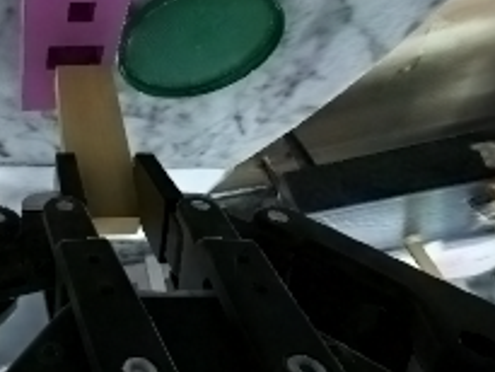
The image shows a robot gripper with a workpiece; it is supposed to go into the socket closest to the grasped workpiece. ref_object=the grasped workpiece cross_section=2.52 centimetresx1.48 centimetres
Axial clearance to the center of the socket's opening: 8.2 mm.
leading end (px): (82, 75)
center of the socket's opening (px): (74, 57)
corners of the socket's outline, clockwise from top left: (47, 46), (104, 44), (99, 67), (46, 69)
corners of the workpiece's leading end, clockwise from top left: (55, 65), (111, 63), (106, 85), (54, 86)
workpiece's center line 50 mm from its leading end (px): (96, 168)
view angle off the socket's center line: 49°
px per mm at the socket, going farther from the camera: 1.4
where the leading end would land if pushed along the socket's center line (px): (79, 62)
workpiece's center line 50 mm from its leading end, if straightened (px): (99, 171)
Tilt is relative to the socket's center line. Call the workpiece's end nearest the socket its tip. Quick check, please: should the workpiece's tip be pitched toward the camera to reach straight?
Yes
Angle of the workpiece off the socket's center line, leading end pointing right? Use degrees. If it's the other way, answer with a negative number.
1
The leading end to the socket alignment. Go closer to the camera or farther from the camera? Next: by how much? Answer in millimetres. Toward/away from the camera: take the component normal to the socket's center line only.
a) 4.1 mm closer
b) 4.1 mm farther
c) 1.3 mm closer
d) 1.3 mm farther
a
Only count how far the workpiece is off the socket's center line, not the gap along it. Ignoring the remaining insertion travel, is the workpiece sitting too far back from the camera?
Yes.
